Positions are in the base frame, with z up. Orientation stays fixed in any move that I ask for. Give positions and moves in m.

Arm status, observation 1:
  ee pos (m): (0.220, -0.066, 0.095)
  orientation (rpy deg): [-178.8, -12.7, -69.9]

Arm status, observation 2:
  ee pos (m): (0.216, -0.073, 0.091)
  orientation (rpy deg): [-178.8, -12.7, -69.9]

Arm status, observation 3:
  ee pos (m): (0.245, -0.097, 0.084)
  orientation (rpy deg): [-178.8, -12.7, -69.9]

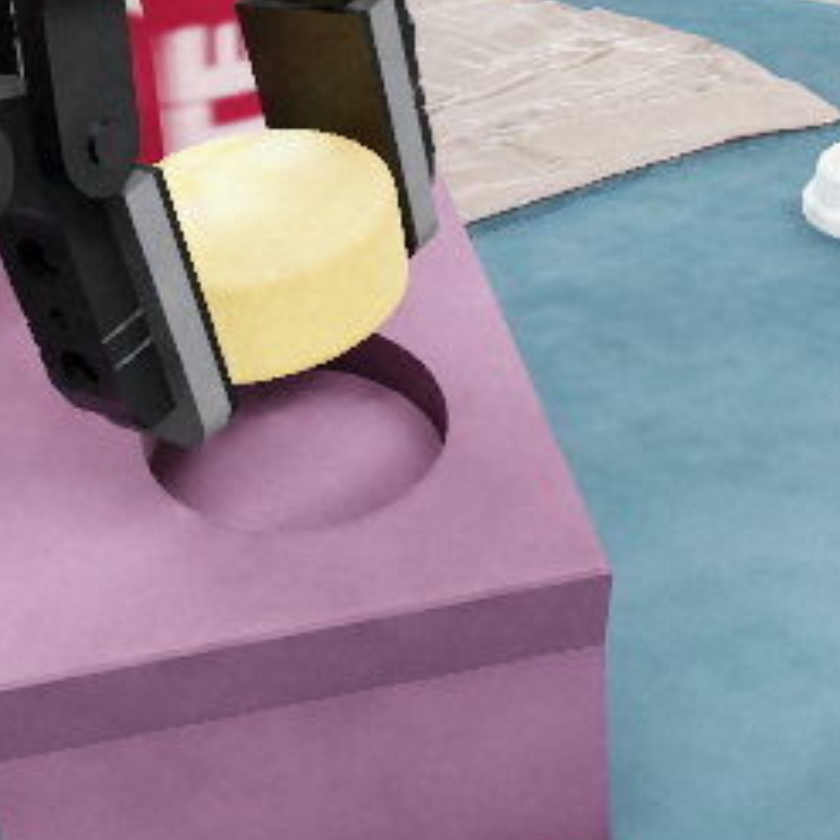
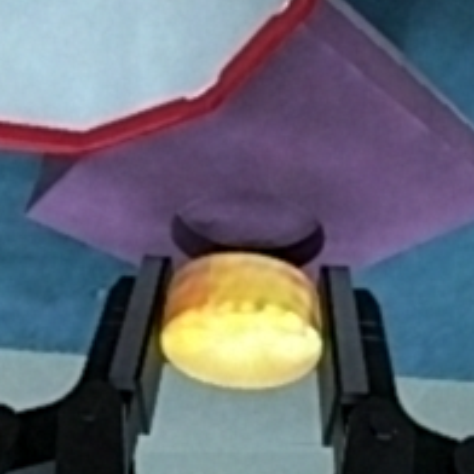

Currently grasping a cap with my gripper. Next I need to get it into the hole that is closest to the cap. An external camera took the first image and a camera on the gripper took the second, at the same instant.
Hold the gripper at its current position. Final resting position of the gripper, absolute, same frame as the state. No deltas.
(0.245, -0.097, 0.084)

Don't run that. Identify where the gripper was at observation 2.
(0.216, -0.073, 0.091)
